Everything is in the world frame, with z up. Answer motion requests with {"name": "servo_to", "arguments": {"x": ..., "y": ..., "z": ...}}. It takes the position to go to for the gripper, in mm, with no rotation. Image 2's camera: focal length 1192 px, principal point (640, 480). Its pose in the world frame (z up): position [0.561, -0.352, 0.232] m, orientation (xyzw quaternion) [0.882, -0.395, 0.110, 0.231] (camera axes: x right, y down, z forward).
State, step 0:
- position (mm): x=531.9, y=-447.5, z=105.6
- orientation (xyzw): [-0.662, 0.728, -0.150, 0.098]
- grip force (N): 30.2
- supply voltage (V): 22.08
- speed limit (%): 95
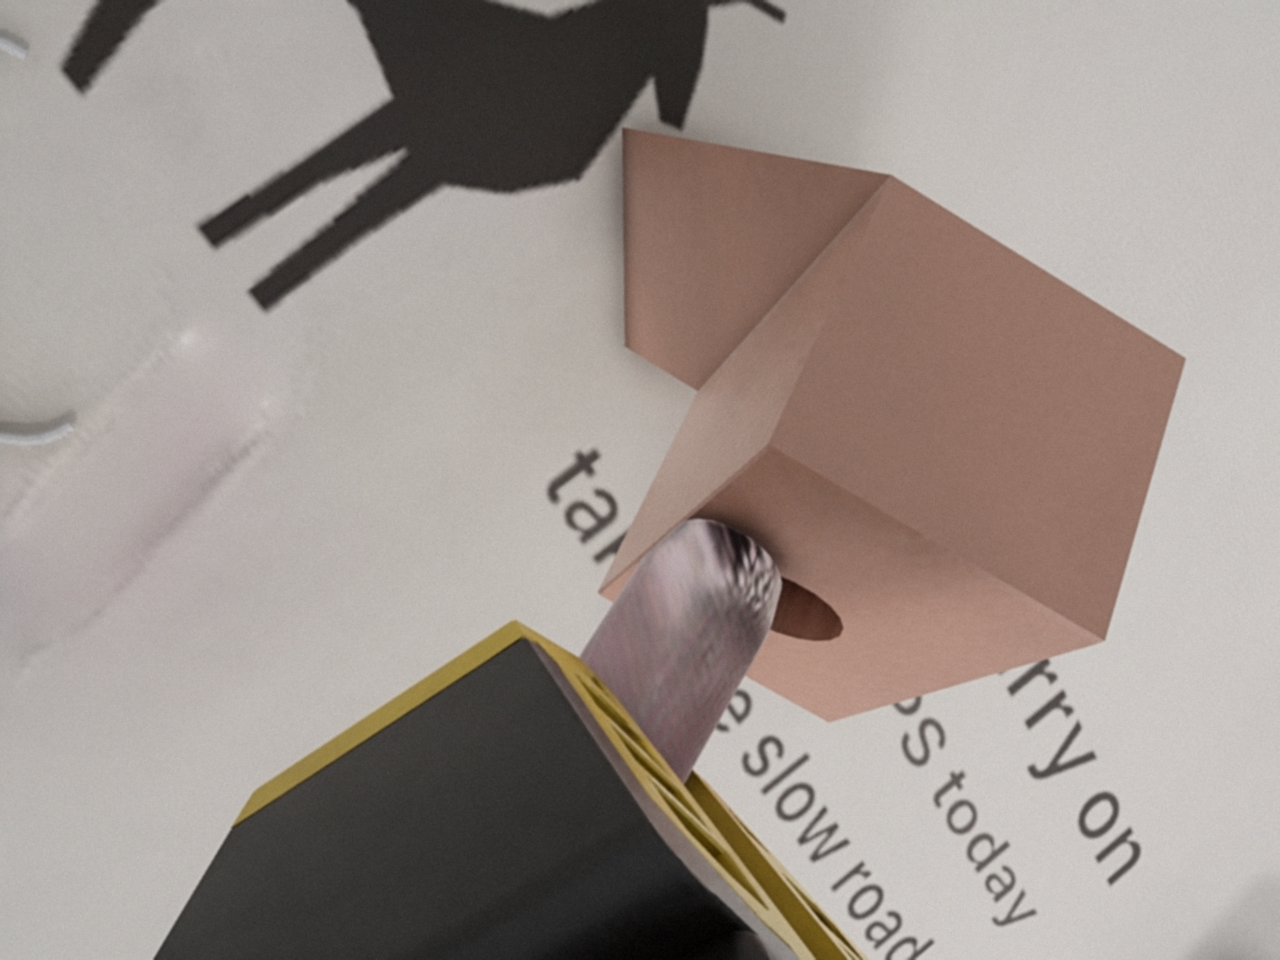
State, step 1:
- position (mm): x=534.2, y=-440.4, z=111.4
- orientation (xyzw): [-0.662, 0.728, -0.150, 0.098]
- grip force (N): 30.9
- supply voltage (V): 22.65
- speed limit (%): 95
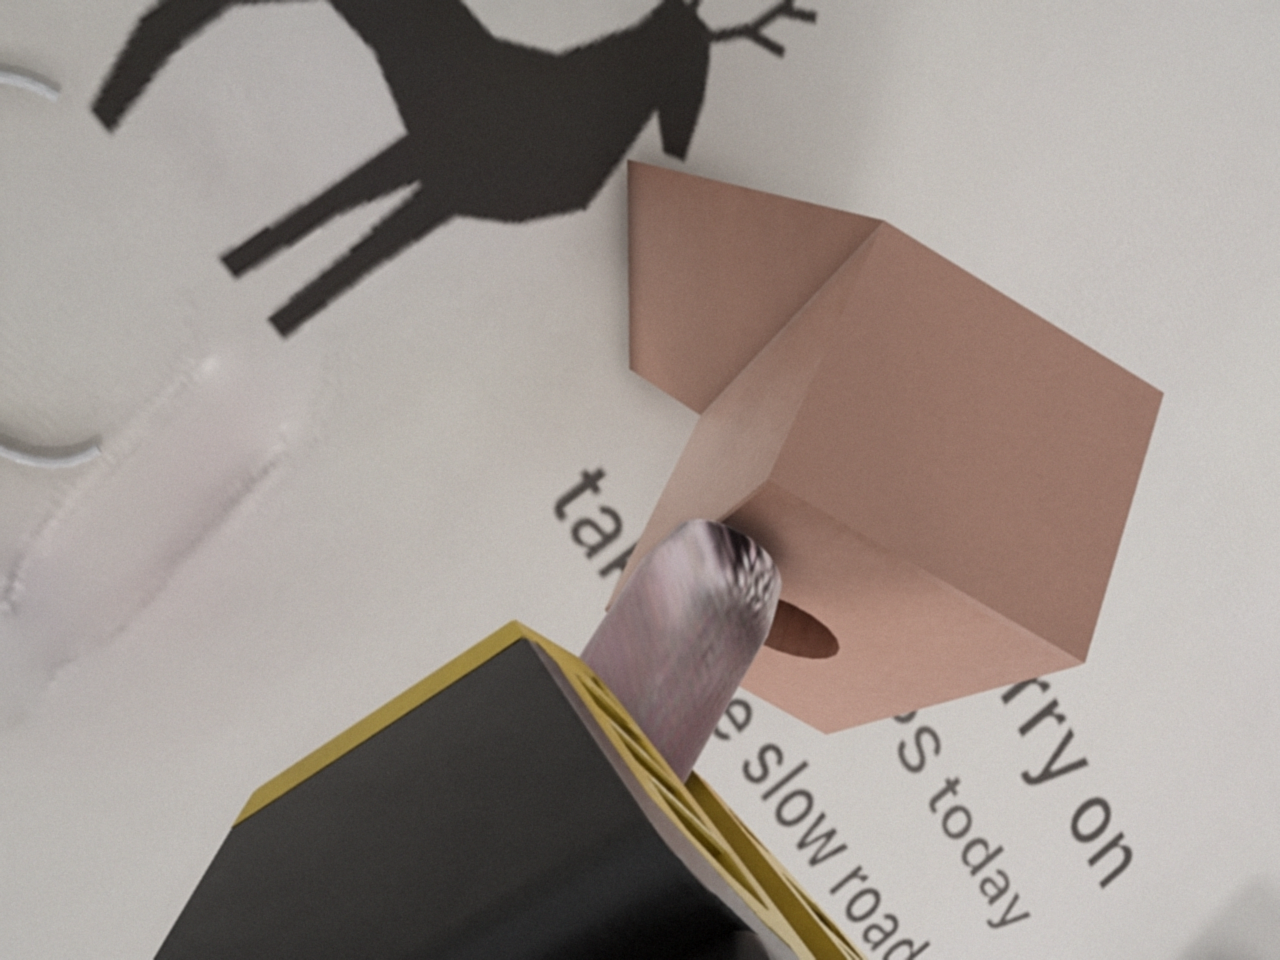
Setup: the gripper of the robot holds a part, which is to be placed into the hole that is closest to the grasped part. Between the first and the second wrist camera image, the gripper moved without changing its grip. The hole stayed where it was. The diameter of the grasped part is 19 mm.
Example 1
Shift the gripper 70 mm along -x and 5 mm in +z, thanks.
{"name": "servo_to", "arguments": {"x": 464.2, "y": -440.4, "z": 116.4}}

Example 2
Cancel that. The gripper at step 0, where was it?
x=531.9, y=-447.5, z=105.6
